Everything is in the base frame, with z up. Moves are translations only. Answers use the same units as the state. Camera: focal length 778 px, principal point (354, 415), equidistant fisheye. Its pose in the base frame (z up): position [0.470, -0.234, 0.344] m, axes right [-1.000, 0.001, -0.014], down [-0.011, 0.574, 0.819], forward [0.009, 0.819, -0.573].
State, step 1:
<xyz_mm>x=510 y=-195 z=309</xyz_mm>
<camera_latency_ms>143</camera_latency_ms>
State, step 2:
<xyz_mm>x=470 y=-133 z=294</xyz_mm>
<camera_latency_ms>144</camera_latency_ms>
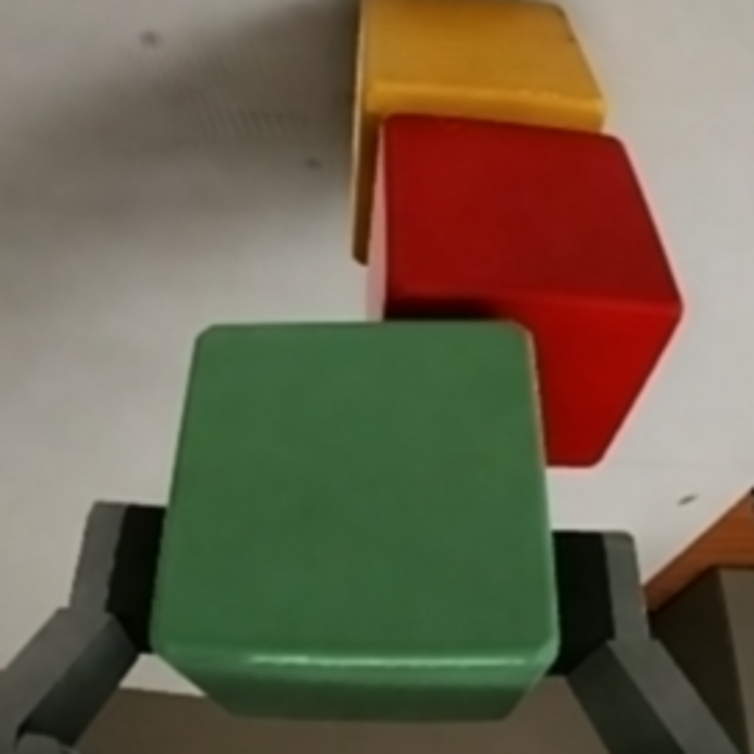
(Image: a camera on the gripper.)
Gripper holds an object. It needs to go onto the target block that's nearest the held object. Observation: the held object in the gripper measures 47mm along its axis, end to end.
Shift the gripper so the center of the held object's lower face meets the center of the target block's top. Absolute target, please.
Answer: x=446 y=-133 z=292

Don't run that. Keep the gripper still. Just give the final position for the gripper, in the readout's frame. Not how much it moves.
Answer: x=470 y=-133 z=294

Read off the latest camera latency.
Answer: 144 ms
